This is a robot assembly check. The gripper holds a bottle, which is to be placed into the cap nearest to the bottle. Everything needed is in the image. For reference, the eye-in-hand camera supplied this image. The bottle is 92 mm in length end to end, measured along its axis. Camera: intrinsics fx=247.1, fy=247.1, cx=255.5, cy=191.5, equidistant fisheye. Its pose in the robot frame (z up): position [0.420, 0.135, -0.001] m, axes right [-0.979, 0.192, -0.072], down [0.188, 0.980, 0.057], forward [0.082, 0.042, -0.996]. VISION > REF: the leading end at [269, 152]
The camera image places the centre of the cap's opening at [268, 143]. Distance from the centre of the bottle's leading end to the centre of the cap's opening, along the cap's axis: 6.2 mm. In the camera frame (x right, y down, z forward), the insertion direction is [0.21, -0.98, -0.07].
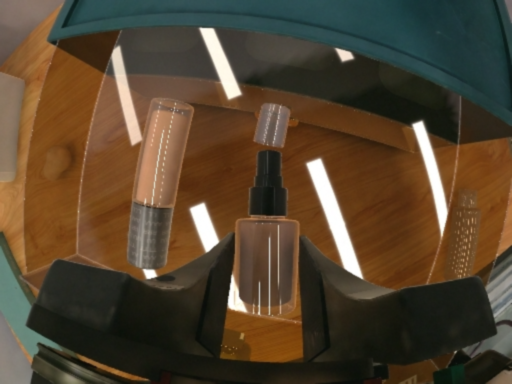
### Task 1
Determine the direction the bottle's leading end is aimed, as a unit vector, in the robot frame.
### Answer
[-0.21, -0.96, -0.17]

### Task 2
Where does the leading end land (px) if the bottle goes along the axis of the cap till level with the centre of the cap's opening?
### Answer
[271, 142]

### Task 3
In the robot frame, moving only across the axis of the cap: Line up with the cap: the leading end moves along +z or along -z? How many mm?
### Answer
Unclear from this view: somewhere between 16.0 mm -z and 3.0 mm +z. A closer look or another angle would help.

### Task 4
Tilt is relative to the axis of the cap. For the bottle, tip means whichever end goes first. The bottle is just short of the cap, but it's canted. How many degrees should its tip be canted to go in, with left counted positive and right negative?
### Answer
-10°

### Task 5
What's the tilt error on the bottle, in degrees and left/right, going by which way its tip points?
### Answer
10° left

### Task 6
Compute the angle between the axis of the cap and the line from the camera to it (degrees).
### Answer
82

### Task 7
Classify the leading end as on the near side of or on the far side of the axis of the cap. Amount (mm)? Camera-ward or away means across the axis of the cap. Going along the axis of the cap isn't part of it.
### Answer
Unclear from this view: somewhere between 21.0 mm to the near side and 0.0 mm. I'd look again from closer, or from another side.

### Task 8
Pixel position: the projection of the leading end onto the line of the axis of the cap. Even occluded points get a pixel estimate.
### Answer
[266, 153]

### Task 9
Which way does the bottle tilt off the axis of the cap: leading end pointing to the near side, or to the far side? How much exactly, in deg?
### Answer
10° to the far side

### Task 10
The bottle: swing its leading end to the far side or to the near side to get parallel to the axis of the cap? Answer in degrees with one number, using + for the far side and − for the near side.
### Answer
-10

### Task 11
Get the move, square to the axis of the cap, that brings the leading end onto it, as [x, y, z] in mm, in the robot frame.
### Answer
[1.7, -0.7, -6.8]
